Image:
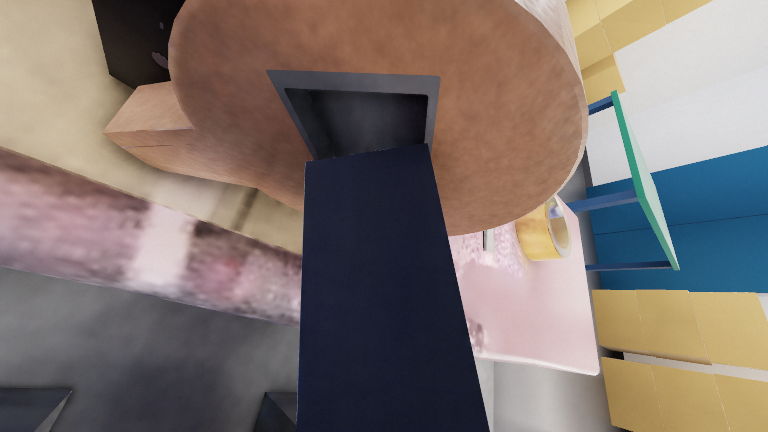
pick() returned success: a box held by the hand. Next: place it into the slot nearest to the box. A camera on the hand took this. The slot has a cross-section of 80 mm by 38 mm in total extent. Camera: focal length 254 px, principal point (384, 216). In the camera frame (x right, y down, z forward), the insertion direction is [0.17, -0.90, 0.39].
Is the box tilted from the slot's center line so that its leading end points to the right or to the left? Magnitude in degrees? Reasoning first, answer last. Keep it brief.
Leading end at (382, 209)
50 mm back along its center line: (396, 346)
If it were straight, that would be at (356, 344)
The difference has a component of 39.5 px to the right
At about 3.01 px/mm, that's 39.5 / 3.01 = 13.1 mm
Its back end leans asin(13.1 / 50) = 15° that way, so its leading end points to the left
Answer: 15° left

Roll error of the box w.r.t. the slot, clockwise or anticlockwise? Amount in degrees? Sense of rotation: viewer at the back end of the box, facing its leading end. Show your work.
Across its leading end, its midline runs from (341, 215) to (423, 204)
Matched to the slot, that would run from (340, 215) to (423, 204)
So it's rolled about 2° anticlockwise
Answer: 2° anticlockwise

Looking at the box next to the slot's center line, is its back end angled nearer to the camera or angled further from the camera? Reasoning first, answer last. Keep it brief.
If it were straight, the box would be seen about 66° from end-on
It's seen about 64° from end-on
Its back end leans 66 - 64 = 2° nearer to the camera, so its leading end points further from the camera
Answer: nearer

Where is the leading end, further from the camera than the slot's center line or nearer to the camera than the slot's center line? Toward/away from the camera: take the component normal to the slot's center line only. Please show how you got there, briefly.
Leading end at (382, 209), slot at (372, 177)
Gap along the axis ≈ 9.3 mm
Pushed straight in, it lands at (385, 190)
Its miss has a component of 9.5 px further from the camera
Scale that way ≈ 1.23 px/mm
Offset = 9.5 / 1.23 = 7.7 mm
Answer: further

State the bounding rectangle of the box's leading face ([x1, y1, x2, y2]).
[304, 141, 428, 243]

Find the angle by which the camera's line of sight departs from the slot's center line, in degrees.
59

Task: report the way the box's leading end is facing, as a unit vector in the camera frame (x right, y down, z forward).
[-0.10, -0.91, 0.41]
